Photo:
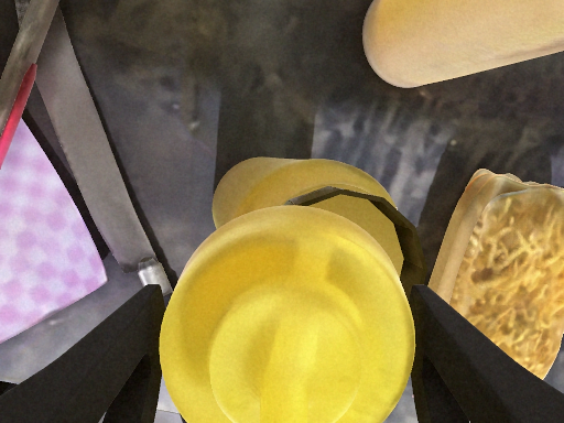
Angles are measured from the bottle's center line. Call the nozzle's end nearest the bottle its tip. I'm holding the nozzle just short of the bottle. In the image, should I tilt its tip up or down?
Down
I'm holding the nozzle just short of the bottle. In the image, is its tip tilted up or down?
Up
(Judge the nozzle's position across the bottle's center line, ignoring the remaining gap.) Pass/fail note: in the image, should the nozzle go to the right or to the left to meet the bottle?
To the right
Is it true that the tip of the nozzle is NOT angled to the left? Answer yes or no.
yes
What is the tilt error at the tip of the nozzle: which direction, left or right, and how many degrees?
Right, 11°
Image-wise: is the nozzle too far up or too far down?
Too far down
